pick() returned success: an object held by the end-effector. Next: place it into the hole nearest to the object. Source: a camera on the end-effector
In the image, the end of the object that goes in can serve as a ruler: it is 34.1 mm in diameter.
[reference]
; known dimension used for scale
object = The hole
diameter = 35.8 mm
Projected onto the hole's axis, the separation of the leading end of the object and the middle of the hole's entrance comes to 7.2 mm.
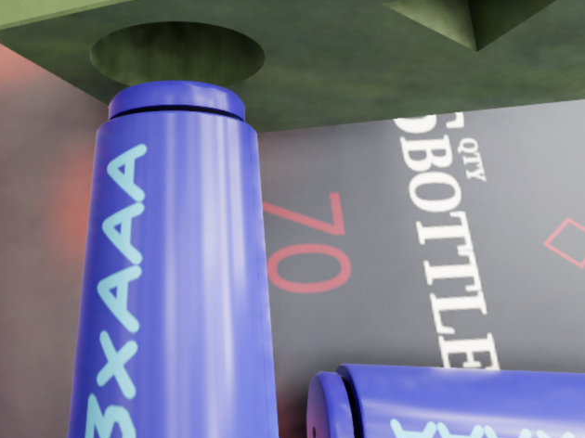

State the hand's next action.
Shift the object 2.0 mm nearer to the camera. Then push it straight in.
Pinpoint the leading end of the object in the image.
[177, 98]
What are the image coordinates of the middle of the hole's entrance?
[177, 62]
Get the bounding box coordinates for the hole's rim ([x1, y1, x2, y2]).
[90, 21, 264, 91]
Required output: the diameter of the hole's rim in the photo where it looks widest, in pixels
175 px
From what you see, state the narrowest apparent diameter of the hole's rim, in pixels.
70 px
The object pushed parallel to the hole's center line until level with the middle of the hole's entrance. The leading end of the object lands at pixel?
[177, 65]
